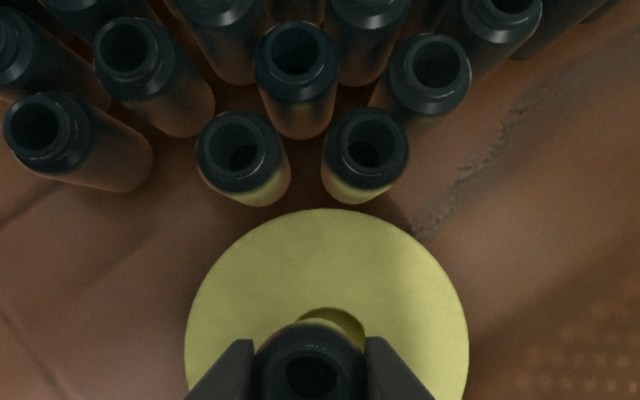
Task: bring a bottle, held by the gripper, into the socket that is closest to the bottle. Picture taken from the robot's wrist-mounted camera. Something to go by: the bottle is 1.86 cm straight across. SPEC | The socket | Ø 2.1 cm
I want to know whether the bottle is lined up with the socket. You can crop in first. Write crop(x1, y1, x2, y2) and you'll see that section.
crop(240, 200, 440, 400)
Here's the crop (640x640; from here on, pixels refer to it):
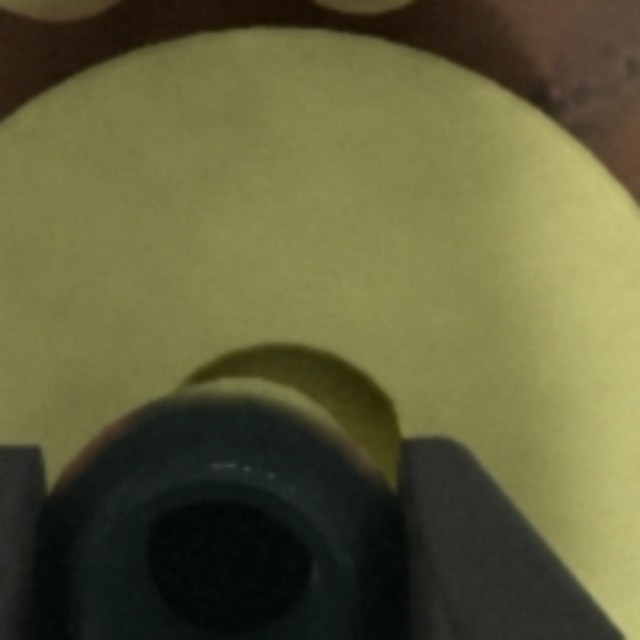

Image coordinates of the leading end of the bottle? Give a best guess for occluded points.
(239, 512)

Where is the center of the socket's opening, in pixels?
(278, 484)

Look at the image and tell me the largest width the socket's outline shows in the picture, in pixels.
285

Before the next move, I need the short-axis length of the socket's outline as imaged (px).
280

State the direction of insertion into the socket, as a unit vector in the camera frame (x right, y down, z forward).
[-0.01, 0.05, 1.00]

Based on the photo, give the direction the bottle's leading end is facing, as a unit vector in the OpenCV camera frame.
[0.01, 0.16, 0.99]

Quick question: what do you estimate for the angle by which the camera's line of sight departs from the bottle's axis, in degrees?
3.9

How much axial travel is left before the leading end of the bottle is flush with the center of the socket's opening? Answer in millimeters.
Hard to tell when looking along the axis: roughly 3 to 21 mm. A look from the side would help.

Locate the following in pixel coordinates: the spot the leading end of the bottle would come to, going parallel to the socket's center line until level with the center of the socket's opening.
(238, 485)

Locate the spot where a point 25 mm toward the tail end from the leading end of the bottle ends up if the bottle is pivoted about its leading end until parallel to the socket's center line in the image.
(239, 588)

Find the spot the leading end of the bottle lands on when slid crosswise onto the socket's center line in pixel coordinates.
(281, 511)

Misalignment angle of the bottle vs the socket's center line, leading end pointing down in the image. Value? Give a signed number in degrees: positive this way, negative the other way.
+6.2

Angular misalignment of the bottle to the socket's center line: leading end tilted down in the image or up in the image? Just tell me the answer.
down
